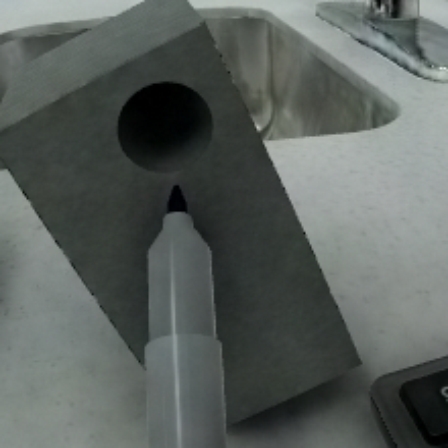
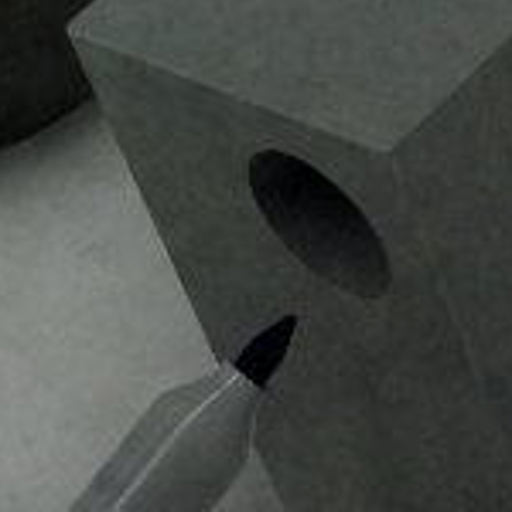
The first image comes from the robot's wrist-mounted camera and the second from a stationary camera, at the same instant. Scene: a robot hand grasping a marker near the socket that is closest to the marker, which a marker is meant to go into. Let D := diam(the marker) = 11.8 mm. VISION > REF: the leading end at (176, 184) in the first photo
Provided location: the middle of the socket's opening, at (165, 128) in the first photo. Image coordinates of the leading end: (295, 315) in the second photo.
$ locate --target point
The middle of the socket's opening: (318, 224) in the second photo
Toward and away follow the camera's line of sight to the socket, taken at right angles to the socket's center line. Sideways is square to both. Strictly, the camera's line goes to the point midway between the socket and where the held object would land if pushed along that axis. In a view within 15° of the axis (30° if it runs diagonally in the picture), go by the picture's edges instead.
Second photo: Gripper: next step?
Tilt the marker's rear end 8° up in the image and 32° closer to the camera, pivoting on its leading end. Shift the marker 0.44 cm up in the image and 0.79 cm closer to the camera. Then slide it straight in.
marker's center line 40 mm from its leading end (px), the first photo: (185, 409)
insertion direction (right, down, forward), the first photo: [-0.10, -0.42, 0.90]
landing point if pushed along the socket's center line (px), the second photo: (327, 284)
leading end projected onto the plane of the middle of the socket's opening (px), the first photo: (173, 174)
